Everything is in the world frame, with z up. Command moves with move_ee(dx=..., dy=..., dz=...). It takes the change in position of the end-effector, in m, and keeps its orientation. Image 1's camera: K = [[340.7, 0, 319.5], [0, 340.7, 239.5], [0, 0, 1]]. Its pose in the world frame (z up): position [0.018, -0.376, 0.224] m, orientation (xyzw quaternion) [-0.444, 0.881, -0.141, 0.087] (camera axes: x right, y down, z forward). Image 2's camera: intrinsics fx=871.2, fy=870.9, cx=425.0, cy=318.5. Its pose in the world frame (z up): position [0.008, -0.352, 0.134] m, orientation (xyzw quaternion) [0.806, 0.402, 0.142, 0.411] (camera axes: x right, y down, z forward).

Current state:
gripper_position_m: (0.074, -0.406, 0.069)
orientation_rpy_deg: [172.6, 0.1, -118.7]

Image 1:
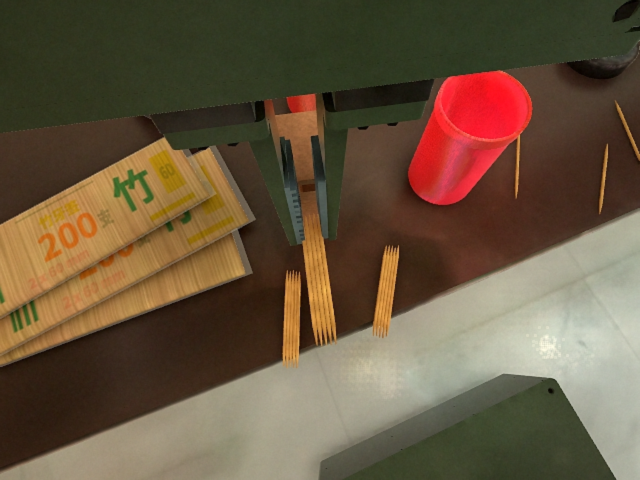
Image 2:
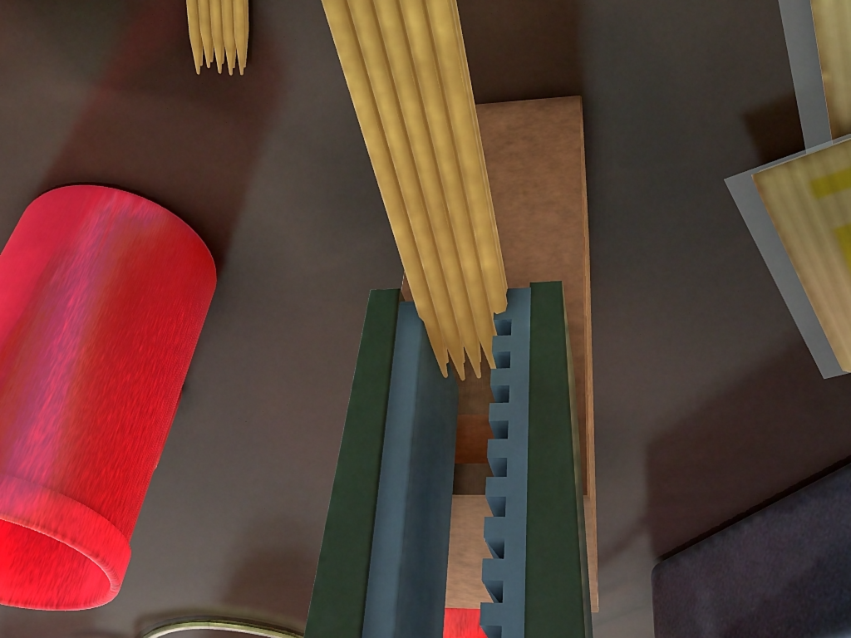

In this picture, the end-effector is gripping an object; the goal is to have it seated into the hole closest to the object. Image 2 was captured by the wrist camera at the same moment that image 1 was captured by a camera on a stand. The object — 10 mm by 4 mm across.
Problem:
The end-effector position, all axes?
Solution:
(0.074, -0.406, 0.069)
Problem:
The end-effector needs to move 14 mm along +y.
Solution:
move_ee(dx=0.000, dy=0.014, dz=0.000)
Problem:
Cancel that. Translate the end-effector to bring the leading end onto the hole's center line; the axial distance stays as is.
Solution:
move_ee(dx=-0.002, dy=-0.003, dz=0.001)
